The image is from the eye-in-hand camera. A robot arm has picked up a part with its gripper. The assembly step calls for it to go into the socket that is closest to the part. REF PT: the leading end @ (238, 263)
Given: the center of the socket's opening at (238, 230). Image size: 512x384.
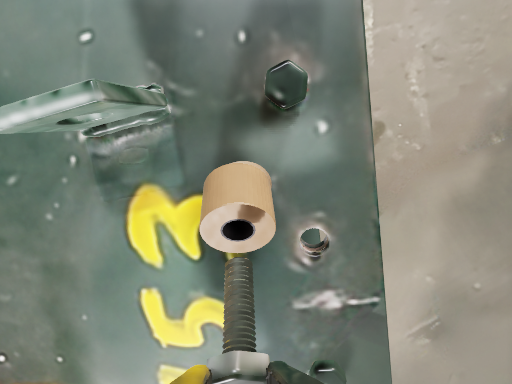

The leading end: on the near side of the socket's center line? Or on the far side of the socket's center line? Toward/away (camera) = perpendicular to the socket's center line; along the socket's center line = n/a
far side
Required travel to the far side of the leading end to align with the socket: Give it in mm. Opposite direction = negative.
-3.2
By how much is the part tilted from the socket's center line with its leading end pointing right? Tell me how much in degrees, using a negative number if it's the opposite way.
1
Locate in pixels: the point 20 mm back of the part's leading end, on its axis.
(239, 323)
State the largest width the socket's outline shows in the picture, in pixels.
31 px
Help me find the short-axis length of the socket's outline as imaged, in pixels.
20 px
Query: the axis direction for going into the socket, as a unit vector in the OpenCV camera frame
[-0.06, -0.68, 0.73]
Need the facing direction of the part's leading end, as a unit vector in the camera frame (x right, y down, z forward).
[-0.05, -0.69, 0.72]
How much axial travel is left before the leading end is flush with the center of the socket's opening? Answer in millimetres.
11.5 mm
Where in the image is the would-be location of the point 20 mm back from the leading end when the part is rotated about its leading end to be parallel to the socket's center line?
(239, 323)
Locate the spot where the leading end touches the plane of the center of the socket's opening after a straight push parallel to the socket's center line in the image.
(238, 236)
